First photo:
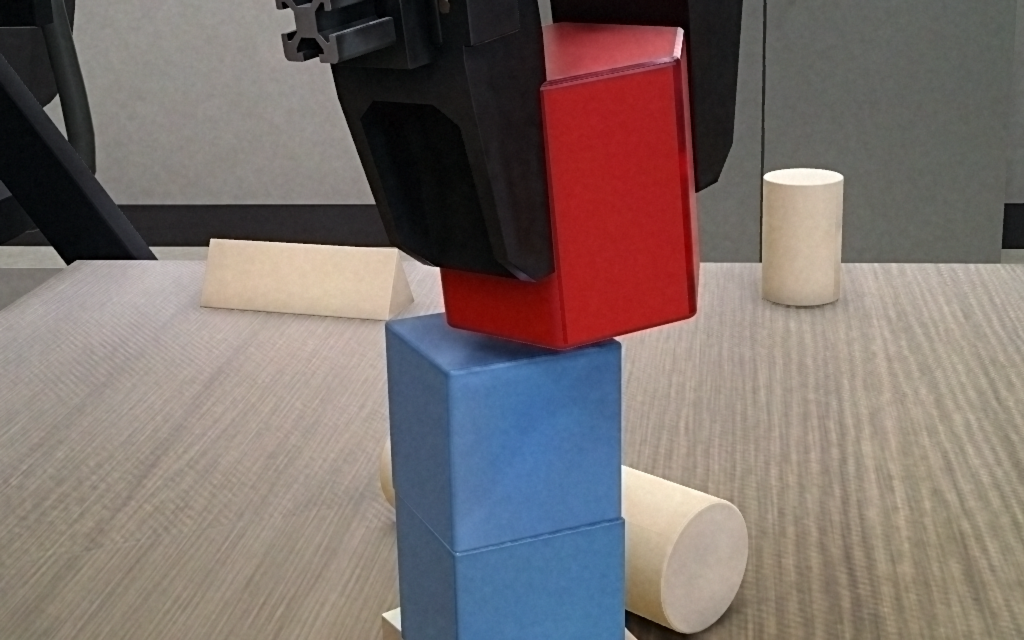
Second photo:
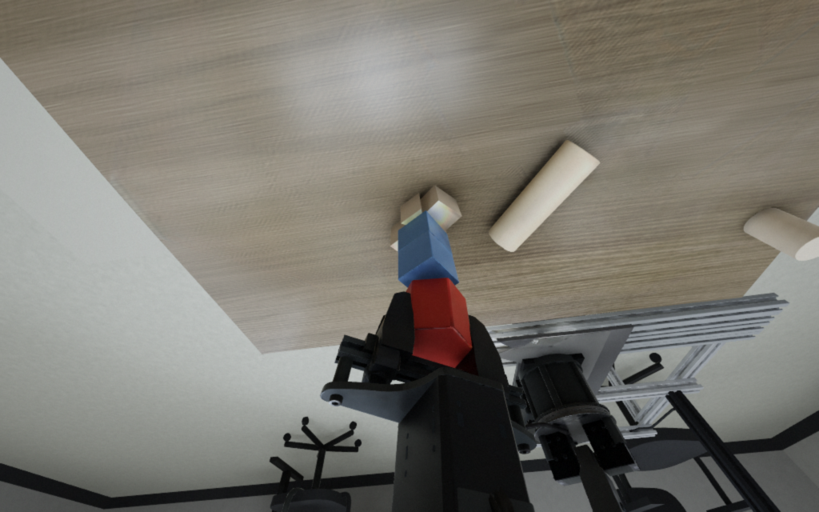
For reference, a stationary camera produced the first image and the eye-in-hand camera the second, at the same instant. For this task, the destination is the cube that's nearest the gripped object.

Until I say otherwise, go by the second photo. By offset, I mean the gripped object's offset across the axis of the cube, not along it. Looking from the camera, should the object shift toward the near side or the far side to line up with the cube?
Near side
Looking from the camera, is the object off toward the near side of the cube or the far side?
Far side
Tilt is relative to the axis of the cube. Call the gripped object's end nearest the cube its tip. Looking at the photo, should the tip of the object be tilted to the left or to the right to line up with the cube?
To the left.
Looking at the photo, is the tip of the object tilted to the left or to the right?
To the right.
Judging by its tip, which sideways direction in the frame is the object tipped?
Right
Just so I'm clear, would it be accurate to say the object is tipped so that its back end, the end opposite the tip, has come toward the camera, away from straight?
Yes
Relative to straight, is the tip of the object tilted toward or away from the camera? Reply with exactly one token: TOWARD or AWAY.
AWAY
